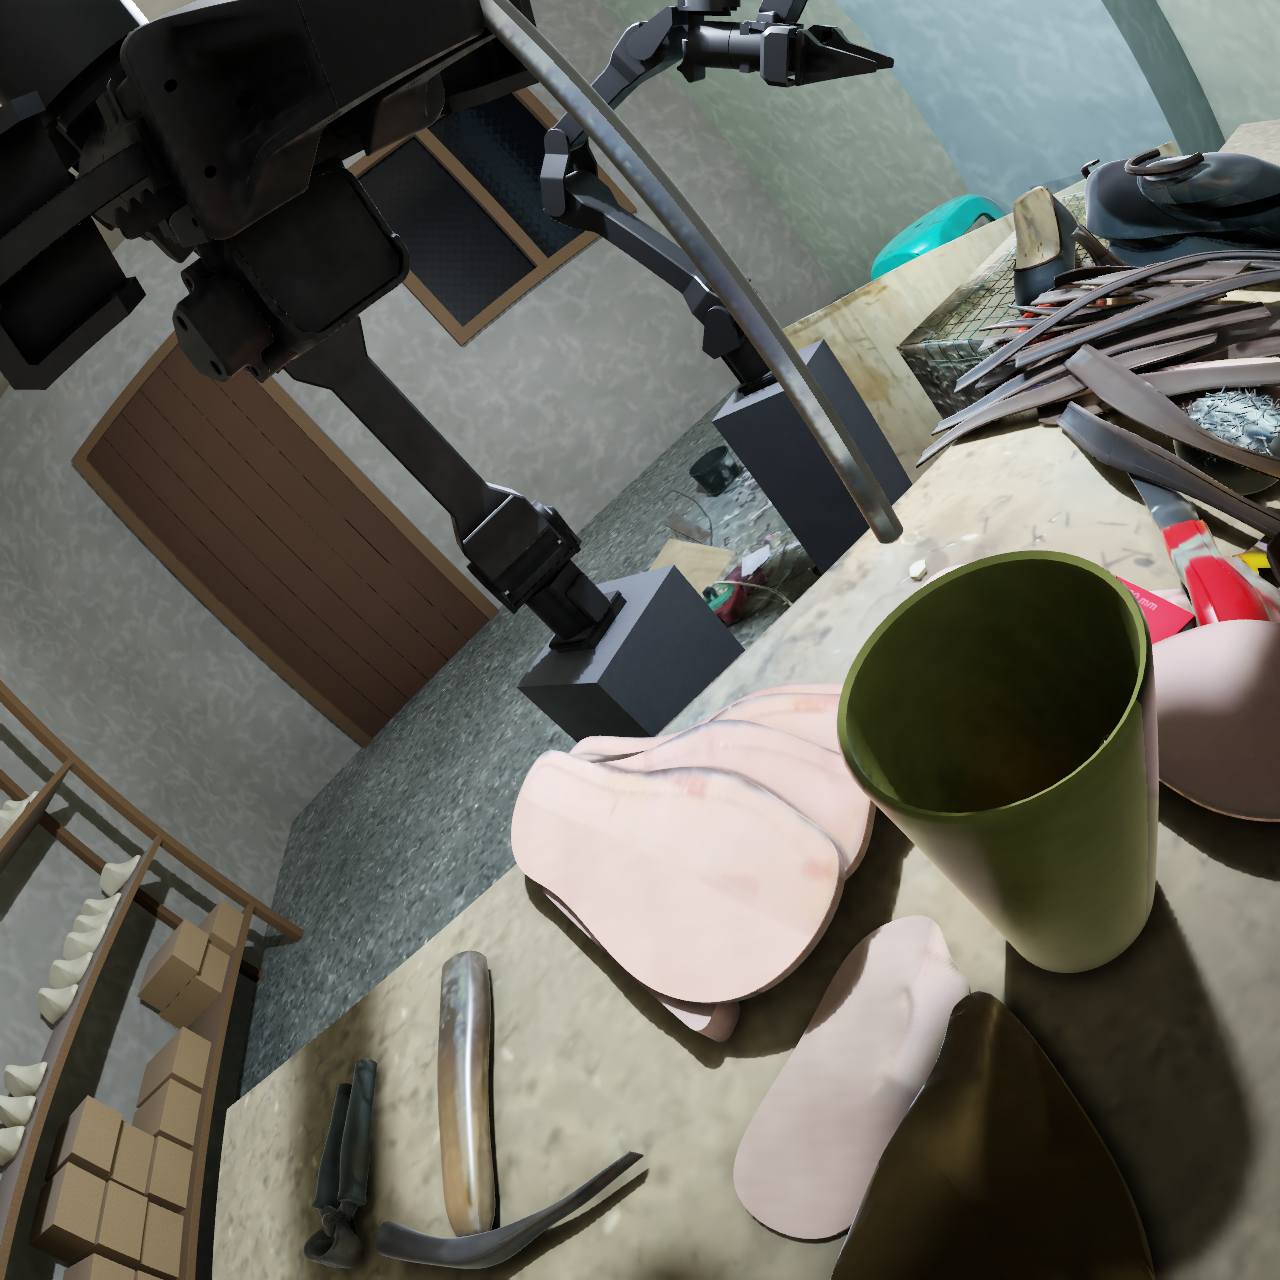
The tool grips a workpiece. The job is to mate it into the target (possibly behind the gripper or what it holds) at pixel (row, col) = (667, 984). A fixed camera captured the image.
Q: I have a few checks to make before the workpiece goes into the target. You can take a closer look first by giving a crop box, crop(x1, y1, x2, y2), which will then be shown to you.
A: crop(690, 400, 1280, 990)
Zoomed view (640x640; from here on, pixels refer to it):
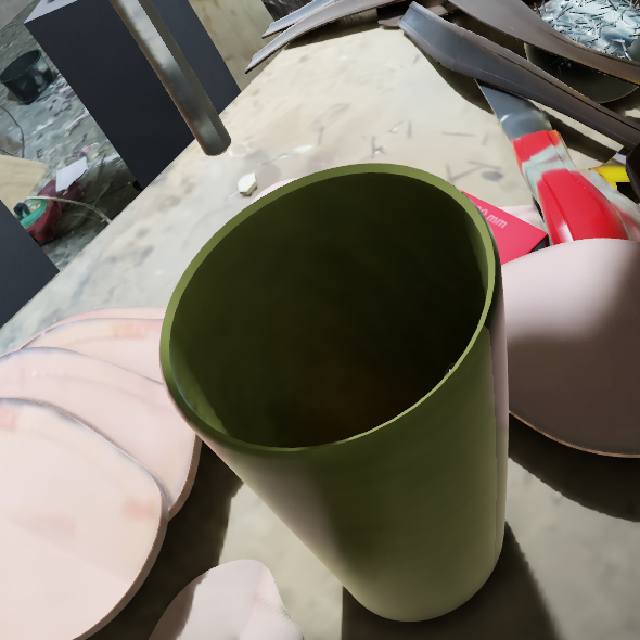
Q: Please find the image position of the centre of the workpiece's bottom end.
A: (219, 148)
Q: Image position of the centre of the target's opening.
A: (319, 289)
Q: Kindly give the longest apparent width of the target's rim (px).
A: 347 px
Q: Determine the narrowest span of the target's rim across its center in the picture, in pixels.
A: 251 px
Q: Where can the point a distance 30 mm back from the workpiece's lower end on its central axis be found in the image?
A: (144, 23)
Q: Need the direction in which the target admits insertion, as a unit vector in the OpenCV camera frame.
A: [0.62, 0.66, 0.43]
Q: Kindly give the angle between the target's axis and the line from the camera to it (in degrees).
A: 45.5 deg
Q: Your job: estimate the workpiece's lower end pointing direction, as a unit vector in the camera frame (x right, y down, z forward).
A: [0.60, 0.67, 0.44]
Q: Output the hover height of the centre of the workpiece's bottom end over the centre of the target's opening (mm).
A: 28.6 mm
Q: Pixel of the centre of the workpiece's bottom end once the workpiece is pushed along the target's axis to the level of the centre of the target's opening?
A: (274, 247)
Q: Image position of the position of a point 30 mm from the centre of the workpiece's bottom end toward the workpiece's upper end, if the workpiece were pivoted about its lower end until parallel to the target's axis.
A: (142, 24)
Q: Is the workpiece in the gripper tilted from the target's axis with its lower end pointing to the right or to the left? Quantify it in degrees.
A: Left, 0.9 deg
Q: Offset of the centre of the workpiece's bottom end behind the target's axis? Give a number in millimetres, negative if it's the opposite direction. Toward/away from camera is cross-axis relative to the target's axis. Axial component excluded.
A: +18.0
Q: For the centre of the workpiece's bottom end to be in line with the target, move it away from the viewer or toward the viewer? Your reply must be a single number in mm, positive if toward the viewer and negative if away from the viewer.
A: +18.0
